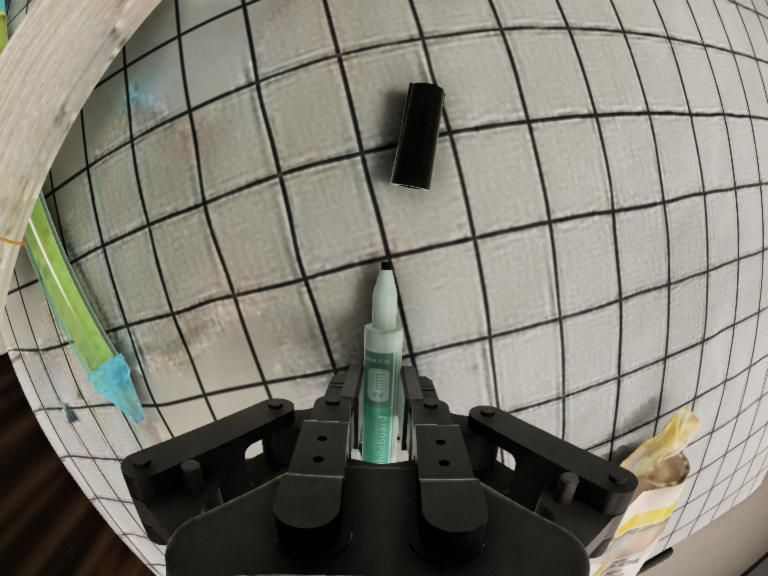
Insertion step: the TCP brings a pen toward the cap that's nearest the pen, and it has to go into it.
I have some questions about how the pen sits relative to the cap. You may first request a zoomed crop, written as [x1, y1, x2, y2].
[260, 140, 480, 360]
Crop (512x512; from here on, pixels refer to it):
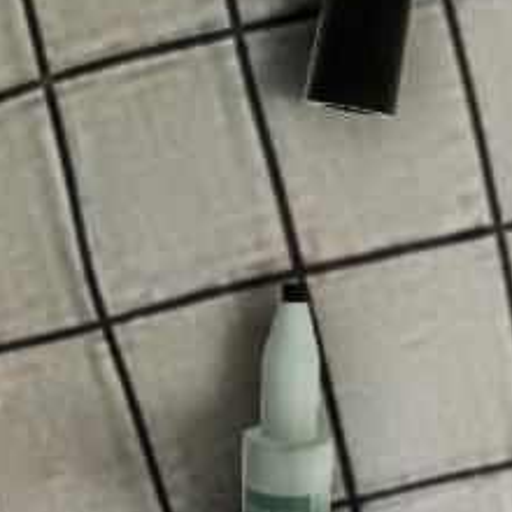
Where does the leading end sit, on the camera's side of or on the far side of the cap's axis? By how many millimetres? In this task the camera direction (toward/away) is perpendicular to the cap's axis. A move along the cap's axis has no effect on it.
Unclear from this view: probably between 6.0 mm to the camera's side and 20.0 mm to the far side. I'd look again from closer, or from another side.
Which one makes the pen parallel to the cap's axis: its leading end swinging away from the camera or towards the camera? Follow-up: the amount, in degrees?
4.0° towards
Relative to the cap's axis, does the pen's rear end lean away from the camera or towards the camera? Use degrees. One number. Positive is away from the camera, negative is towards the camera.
-4.0
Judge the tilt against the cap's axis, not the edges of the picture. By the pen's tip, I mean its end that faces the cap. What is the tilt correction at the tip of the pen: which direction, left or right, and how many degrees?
Right, 7.9°
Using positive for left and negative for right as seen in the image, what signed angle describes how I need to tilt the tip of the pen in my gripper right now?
-7.9°
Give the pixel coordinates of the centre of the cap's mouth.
(349, 109)
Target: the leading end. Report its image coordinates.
(294, 283)
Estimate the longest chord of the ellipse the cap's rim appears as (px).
61
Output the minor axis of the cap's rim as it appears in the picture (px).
4
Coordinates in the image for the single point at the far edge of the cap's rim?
(348, 111)
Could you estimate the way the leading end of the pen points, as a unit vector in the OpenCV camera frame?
[0.04, -0.99, -0.16]
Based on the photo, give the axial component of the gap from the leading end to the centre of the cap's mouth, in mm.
31.0
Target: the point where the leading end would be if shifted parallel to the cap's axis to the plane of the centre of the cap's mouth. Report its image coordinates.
(325, 106)
